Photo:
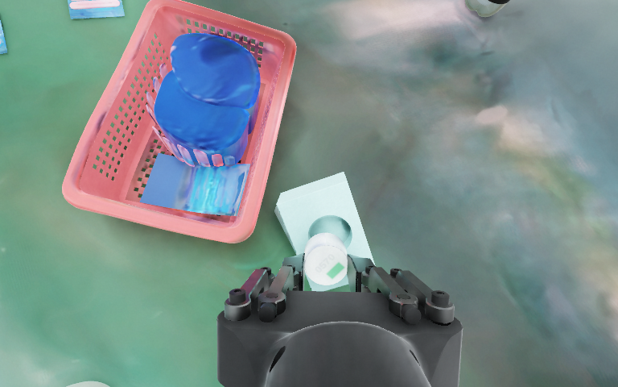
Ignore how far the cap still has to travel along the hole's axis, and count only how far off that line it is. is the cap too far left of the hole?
yes
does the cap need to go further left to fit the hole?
no
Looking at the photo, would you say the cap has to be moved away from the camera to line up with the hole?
No
